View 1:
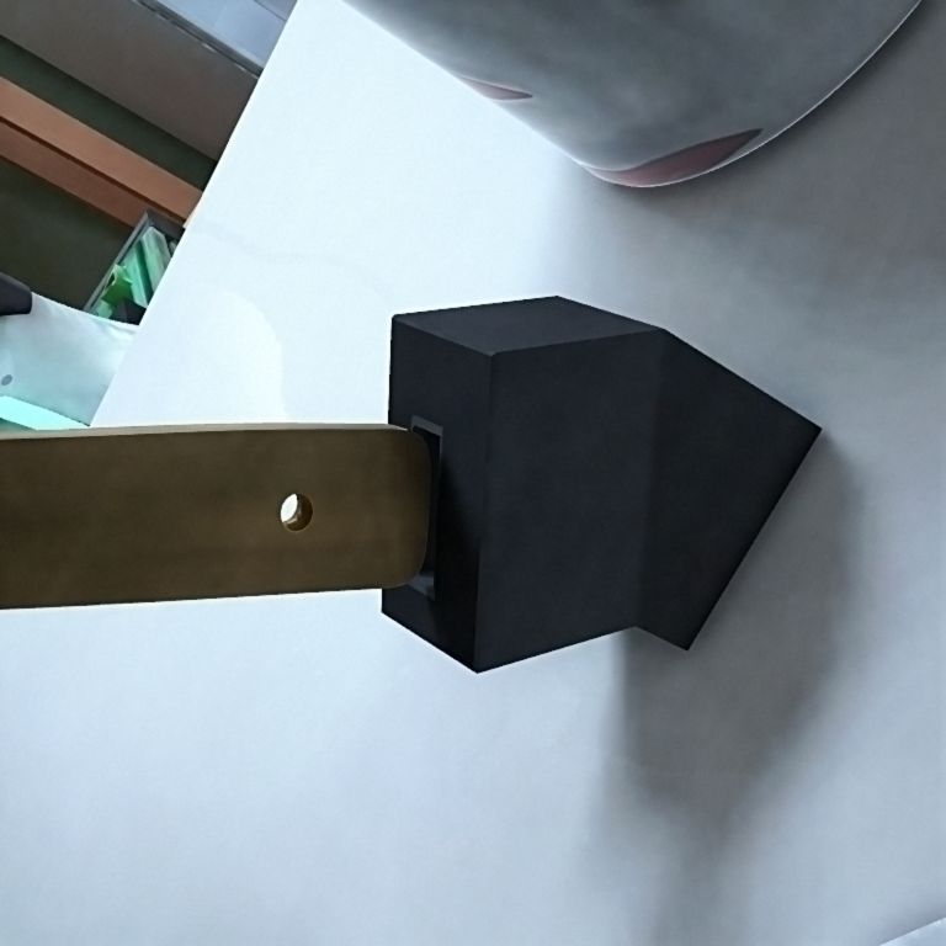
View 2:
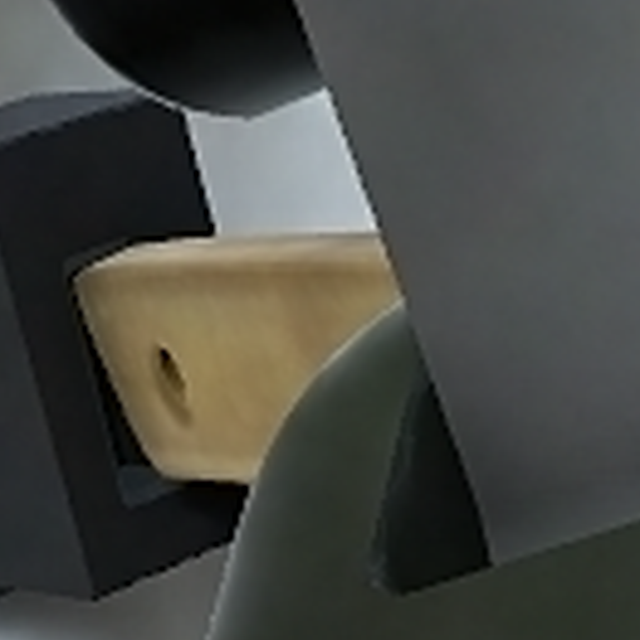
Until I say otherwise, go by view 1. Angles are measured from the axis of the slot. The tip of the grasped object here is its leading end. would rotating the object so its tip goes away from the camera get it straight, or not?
yes
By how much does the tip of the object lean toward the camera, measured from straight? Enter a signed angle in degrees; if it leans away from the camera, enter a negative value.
7°
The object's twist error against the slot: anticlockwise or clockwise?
The twist error is anticlockwise.
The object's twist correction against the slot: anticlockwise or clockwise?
The twist correction is clockwise.
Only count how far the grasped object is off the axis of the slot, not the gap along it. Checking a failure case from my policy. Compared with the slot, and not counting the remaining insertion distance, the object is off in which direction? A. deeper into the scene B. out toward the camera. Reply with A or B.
B
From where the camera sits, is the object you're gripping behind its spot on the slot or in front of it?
In front
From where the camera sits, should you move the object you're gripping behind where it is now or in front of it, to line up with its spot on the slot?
Behind
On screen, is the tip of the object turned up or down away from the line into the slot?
down
